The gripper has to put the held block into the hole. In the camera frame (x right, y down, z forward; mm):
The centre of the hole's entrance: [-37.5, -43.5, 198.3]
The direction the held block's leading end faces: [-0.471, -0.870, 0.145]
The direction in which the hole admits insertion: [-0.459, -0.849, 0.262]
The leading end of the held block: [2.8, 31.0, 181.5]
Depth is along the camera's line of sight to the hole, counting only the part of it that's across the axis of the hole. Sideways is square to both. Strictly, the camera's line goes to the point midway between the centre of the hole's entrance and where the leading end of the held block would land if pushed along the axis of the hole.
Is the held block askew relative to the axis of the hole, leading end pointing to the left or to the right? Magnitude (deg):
0.5° left
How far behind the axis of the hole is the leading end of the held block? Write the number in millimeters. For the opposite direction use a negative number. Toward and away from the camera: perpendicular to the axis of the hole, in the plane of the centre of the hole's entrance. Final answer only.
+6
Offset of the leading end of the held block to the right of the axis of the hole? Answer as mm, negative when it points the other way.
0
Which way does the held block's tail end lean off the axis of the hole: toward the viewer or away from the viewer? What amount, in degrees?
6.8° away
